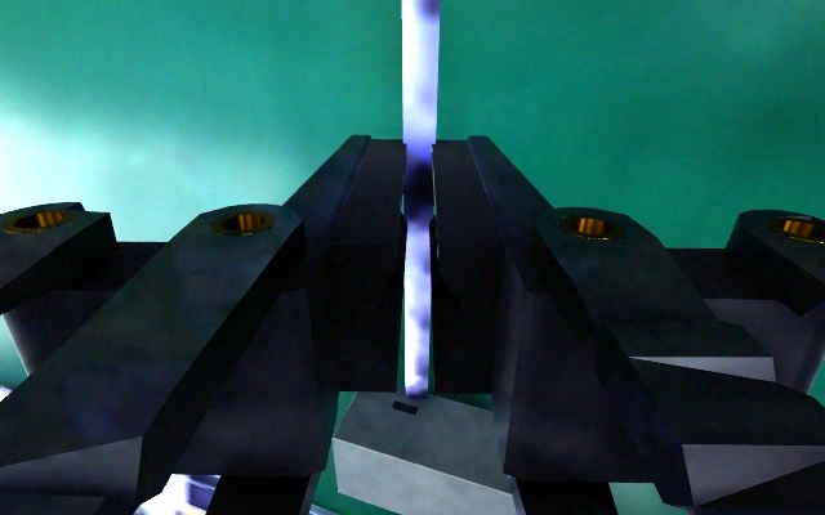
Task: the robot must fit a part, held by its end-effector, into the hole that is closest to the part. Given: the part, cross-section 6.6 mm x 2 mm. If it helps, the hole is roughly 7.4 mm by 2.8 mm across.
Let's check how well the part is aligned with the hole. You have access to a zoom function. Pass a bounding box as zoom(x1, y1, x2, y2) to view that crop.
zoom(340, 330, 470, 460)
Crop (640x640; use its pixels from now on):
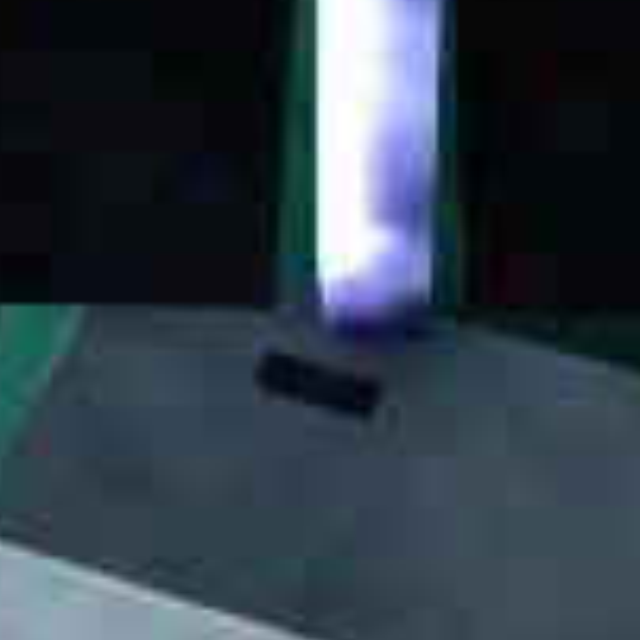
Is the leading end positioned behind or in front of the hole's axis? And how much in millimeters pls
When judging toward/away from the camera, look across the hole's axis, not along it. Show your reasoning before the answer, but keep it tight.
Leading end at (375, 328), hole at (318, 385)
Gap along the axis ≈ 0.6 mm
Pushed straight in, it lands at (375, 335)
Its miss has a component of 52.2 px away from the viewer
Scale that way ≈ 13.58 px/mm
Offset = 52.2 / 13.58 = 3.8 mm
=> Behind, 3.8 mm
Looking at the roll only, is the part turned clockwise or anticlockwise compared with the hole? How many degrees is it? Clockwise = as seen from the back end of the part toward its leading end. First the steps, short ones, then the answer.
Across its leading end, its midline runs from (322, 327) to (429, 330)
Matched to the hole, that would run from (324, 315) to (427, 342)
So it's rolled about 16° anticlockwise
=> Anticlockwise, 16 degrees
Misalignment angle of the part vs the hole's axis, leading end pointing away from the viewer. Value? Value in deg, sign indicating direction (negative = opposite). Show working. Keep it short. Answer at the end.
If it were straight, the part would be seen about 38° from end-on
It's seen about 38° from end-on
Its back end leans 38 - 38 = 0°
=> 0
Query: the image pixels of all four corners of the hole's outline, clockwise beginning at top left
(268, 350), (384, 383), (369, 421), (252, 386)
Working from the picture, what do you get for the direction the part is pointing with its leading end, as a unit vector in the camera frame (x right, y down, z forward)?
[0.00, 0.80, 0.59]
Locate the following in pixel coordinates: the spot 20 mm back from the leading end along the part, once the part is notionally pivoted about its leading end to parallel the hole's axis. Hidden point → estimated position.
(386, 104)
